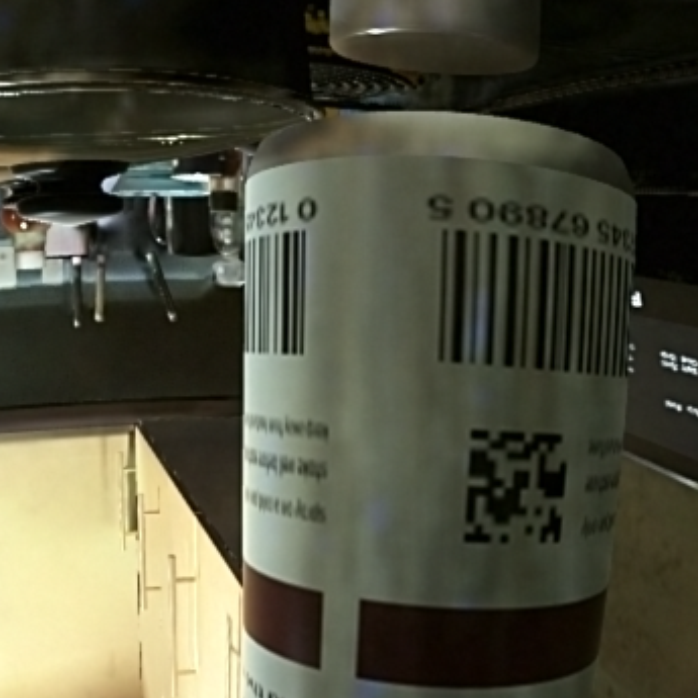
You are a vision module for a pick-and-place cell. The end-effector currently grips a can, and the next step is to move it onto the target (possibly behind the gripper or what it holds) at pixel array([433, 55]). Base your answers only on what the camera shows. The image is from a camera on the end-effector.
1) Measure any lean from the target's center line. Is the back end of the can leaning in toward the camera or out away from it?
toward
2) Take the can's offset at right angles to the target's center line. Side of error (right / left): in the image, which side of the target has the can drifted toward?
Right
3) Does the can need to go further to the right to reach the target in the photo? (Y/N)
N
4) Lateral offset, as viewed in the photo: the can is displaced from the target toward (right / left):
Right
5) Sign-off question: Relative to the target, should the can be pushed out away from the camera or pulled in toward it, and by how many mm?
In toward the camera, 11.5 mm
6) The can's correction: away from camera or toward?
Toward the camera.
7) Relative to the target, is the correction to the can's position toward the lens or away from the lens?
Toward the lens
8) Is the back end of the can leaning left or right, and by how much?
Right, 2°
